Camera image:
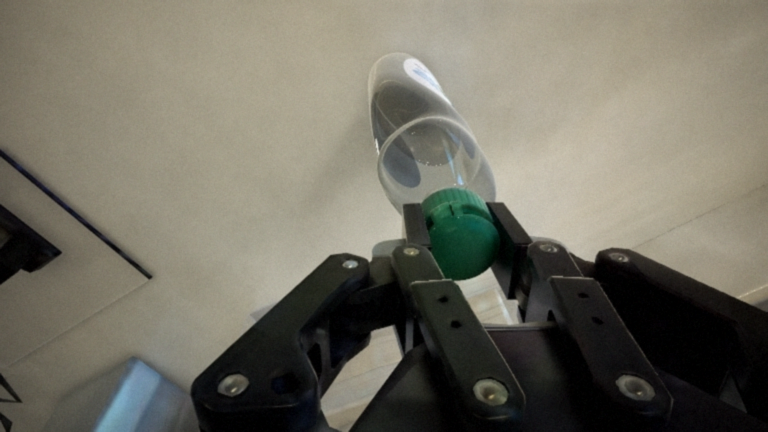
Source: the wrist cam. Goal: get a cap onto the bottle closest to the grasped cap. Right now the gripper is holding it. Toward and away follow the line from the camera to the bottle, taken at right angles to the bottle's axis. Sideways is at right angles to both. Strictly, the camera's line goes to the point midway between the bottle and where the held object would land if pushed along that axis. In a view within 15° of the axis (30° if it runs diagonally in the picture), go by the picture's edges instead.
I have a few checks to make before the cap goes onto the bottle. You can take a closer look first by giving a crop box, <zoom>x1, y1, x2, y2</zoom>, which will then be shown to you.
<zoom>380, 120, 530, 270</zoom>
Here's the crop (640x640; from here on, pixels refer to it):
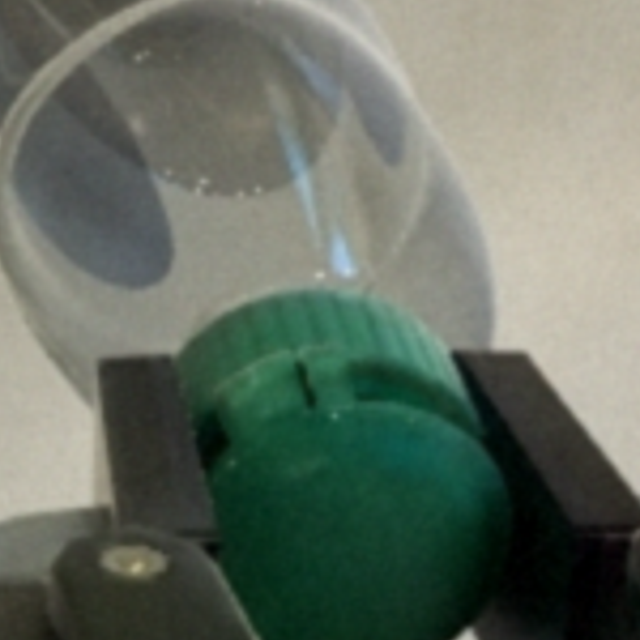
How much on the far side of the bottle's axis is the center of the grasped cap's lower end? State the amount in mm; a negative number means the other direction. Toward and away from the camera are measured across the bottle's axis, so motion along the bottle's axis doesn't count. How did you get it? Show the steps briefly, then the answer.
Leading end at (303, 428), bottle at (284, 379)
Gap along the axis ≈ 18.2 mm
Pushed straight on, it lands at (273, 338)
Its miss has a component of 42.8 px nearer to the camera
Scale that way ≈ 8.43 px/mm
Offset = 42.8 / 8.43 = 5.1 mm
So: -5.1
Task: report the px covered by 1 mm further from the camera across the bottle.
8.3
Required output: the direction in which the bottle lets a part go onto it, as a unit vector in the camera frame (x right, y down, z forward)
[-0.03, -0.50, 0.87]
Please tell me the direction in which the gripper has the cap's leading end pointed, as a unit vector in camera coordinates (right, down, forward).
[-0.04, -0.51, 0.86]
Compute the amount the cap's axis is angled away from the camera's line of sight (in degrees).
33
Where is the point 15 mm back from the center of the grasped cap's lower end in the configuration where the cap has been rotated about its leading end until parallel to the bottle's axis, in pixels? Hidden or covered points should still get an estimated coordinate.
(333, 516)
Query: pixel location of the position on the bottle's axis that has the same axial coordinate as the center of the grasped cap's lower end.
(316, 472)
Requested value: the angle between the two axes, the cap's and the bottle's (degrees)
1
